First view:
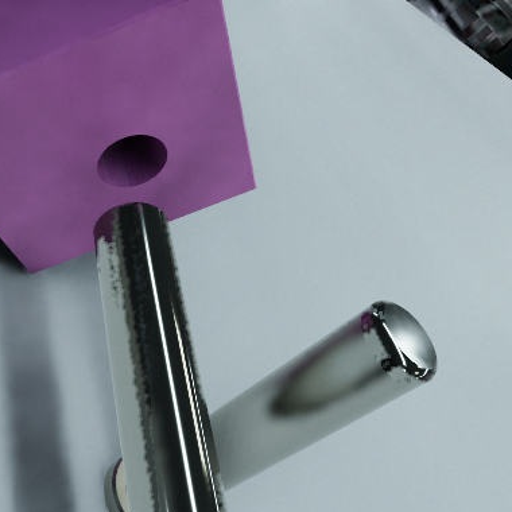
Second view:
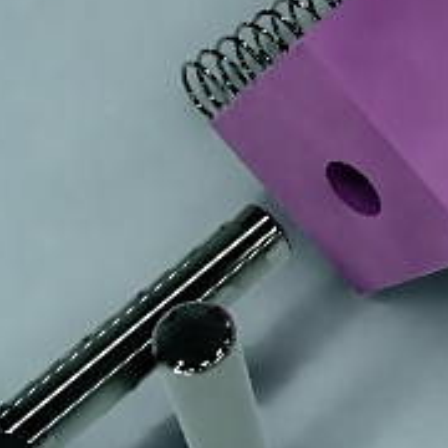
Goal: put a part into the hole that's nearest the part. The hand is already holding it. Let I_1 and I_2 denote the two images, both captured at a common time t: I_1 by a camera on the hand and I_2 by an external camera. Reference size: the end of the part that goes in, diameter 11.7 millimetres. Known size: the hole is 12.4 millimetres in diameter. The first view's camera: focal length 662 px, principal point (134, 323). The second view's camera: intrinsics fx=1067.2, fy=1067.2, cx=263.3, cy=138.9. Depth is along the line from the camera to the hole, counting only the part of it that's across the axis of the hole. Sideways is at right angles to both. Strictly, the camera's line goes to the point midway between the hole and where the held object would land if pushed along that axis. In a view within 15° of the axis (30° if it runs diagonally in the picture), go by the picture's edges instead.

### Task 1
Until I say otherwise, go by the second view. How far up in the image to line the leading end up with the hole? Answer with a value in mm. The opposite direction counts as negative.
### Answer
-5.2
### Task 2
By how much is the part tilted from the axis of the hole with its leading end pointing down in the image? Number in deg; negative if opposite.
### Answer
4
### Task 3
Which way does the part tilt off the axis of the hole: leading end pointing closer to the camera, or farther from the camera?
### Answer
Closer
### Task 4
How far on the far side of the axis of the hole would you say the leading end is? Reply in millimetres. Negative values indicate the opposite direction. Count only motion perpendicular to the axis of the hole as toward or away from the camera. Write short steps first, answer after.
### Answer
The second view: leading end at (270, 227), hole at (353, 189)
The first view: leading end at (130, 223), hole at (132, 162)
Let g be the gap along the axis, d the offset away from the second view's camera, and s the offset downward in the second view
s ≈ -5.2 mm
In the second view it looks 14.8 mm out along the axis: 0.88 g + 0.47 d + 0.01 s = 14.8
In the first view it looks -3.2 mm across the axis (right is positive): -0.98 d + 0.18 s = -3.2
Solving: g = 15.6 mm, d = 2.3 mm
Answer: 2.3
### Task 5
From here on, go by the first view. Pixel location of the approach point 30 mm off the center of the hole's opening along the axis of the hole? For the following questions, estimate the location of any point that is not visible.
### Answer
(180, 309)
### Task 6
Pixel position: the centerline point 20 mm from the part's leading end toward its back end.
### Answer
(149, 336)
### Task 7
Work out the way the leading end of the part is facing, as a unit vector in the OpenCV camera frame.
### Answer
[-0.13, -0.85, 0.51]
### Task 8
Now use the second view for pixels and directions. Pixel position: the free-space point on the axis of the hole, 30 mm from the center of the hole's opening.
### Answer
(238, 302)
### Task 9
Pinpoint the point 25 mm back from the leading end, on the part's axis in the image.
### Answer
(160, 320)
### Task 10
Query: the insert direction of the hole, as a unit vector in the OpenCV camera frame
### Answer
[0.66, -0.60, 0.45]
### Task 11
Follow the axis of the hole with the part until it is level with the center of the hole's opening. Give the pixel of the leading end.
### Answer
(328, 172)
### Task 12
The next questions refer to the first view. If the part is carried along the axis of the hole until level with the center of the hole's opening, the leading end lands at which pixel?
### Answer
(107, 150)
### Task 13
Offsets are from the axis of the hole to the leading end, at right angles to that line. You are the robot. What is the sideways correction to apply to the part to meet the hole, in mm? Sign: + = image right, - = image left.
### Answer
+3.3 mm
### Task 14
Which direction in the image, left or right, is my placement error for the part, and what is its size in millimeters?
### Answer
Left, 3.3 mm
